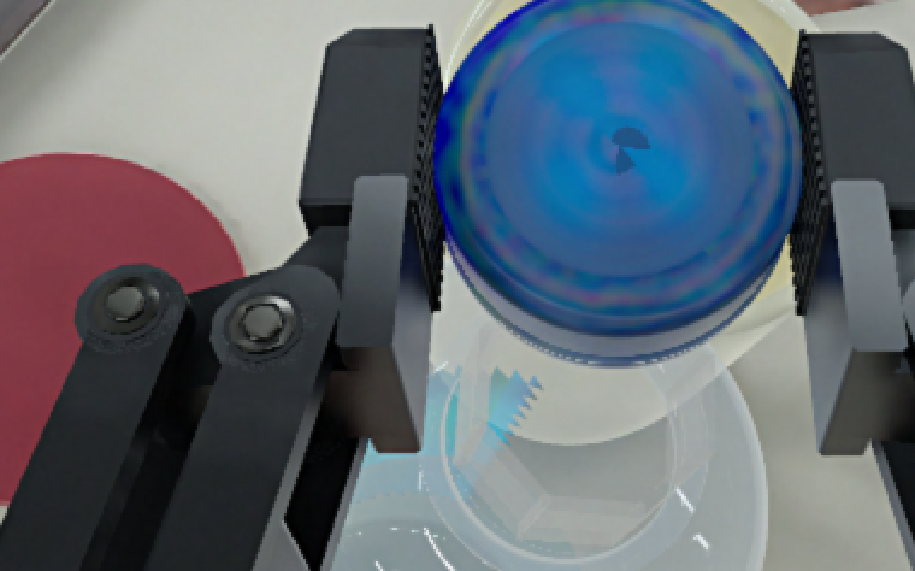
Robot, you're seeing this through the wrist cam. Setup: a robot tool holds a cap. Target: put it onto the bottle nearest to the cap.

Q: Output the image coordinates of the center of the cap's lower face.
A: (613, 202)
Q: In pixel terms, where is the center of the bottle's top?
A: (598, 390)
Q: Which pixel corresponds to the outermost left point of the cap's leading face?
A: (445, 194)
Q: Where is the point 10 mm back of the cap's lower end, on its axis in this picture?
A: (616, 171)
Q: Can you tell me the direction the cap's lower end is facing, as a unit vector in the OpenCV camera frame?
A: [-0.01, 0.29, 0.96]
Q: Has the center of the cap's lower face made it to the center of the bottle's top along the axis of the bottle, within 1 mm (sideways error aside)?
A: no
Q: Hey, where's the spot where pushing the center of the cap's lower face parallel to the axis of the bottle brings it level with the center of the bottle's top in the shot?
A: (578, 265)
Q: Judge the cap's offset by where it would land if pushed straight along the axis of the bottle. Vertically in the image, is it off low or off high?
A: High
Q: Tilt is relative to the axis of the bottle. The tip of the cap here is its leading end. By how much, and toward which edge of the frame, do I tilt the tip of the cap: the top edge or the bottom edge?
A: 10° toward the bottom edge
